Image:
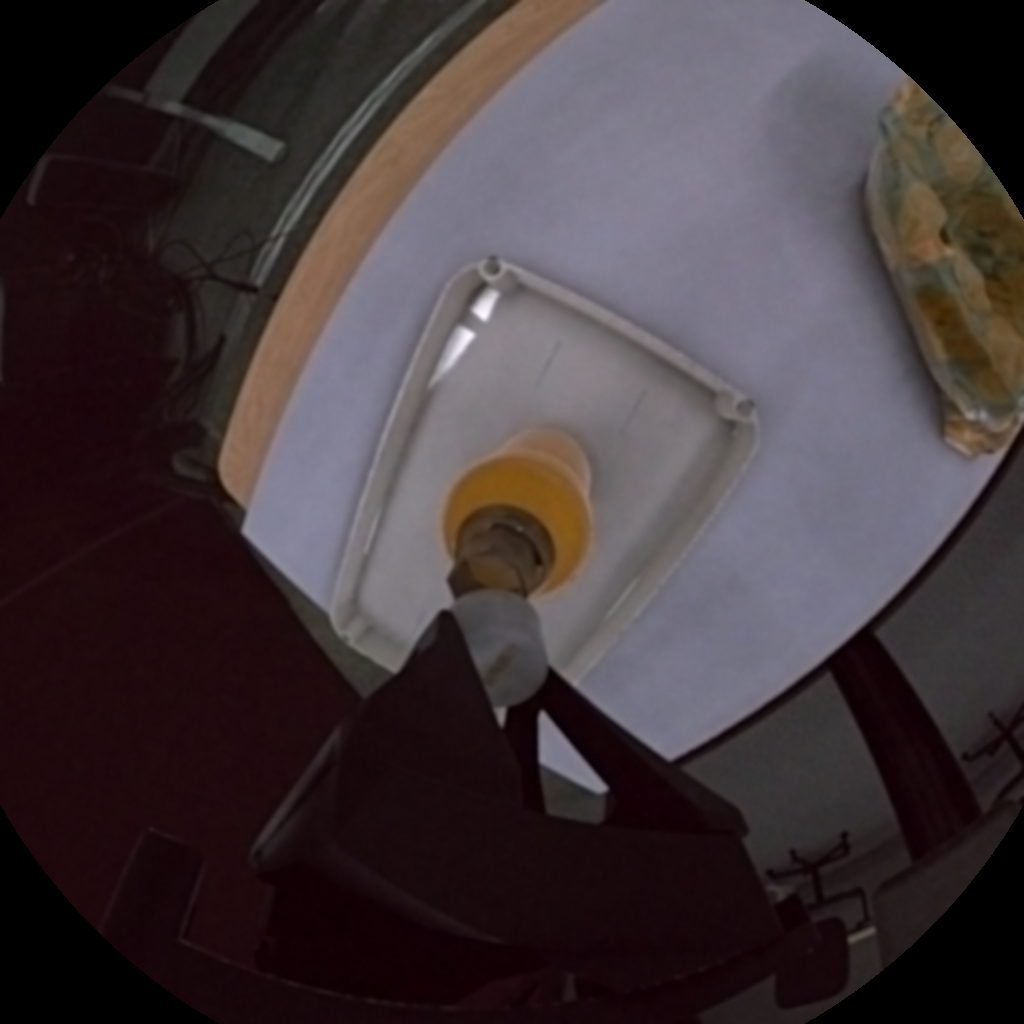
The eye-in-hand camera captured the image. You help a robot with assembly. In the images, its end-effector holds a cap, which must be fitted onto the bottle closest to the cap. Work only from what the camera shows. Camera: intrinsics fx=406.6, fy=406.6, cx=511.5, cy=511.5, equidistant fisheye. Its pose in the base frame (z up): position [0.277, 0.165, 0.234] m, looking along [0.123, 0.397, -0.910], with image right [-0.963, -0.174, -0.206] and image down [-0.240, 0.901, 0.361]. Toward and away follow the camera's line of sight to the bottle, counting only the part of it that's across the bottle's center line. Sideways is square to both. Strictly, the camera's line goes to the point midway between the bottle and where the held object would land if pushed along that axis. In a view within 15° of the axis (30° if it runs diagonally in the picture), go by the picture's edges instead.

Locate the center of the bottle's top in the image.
(486,588)
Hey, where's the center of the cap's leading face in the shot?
(491,631)
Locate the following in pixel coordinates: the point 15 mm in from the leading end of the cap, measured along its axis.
(492,663)
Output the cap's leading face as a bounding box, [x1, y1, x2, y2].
[440, 588, 541, 669]
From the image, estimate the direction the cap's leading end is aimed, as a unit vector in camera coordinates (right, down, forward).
[-0.08, -0.34, 0.94]
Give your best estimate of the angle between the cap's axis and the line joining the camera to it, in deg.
36°
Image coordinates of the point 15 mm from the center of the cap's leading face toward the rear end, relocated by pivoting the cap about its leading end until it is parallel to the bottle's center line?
(477,664)
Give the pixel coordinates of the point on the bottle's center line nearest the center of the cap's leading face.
(482,596)
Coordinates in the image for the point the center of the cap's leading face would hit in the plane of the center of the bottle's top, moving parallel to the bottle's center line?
(494,622)
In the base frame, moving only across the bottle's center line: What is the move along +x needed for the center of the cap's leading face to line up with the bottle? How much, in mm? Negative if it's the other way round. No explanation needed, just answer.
5
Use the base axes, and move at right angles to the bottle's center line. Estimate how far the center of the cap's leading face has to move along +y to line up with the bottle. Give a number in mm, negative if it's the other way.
-12
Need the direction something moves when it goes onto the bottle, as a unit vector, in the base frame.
[0.00, 0.00, -1.00]
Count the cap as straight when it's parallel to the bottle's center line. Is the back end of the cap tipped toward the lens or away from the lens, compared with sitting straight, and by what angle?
Toward the lens, 8°
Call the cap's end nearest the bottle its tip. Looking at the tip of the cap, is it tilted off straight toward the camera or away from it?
Away
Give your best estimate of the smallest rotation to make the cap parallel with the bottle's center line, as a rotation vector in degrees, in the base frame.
[-5, 16, 0]
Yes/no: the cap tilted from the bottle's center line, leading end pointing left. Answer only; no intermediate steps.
yes
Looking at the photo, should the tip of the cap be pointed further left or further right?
It should be pointed further right.
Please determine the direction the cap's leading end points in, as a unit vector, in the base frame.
[0.27, 0.08, -0.96]
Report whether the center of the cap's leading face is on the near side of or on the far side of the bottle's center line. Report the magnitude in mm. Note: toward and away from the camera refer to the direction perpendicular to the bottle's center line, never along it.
far side, 11 mm
